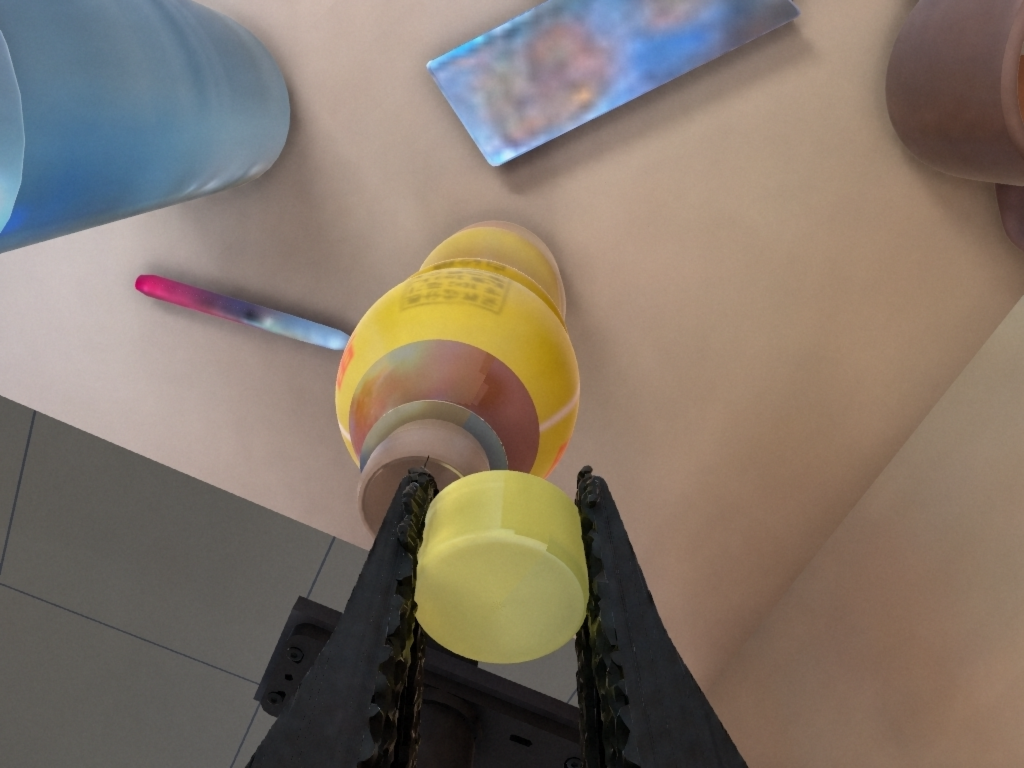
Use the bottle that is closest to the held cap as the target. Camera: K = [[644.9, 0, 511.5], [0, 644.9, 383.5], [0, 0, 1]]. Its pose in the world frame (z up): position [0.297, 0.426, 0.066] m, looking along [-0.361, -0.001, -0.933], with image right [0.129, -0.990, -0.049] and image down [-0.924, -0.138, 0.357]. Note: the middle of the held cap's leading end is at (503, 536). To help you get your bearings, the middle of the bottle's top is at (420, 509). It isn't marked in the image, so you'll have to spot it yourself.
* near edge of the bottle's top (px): (431, 453)
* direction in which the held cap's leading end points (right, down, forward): [0.04, -0.46, 0.89]
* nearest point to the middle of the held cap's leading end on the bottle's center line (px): (413, 529)
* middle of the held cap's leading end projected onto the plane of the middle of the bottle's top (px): (506, 515)
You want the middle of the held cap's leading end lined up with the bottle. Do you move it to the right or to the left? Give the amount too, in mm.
17 mm left
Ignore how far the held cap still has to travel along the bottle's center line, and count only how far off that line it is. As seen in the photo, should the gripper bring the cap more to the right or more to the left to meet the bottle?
It should bring it more to the left.
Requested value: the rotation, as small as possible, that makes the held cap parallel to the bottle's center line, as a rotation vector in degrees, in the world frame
[-1, 7, 0]
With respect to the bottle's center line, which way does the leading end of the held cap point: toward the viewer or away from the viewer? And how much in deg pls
6° toward
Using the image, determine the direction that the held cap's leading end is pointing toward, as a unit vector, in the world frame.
[0.11, 0.03, -0.99]
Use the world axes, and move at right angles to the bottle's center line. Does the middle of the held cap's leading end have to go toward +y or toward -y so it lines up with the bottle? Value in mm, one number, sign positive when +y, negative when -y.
+17
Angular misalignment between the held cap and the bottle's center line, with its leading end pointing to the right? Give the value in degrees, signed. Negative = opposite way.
-2
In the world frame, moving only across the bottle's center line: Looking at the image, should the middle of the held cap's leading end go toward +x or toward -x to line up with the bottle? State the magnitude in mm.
1 mm -x
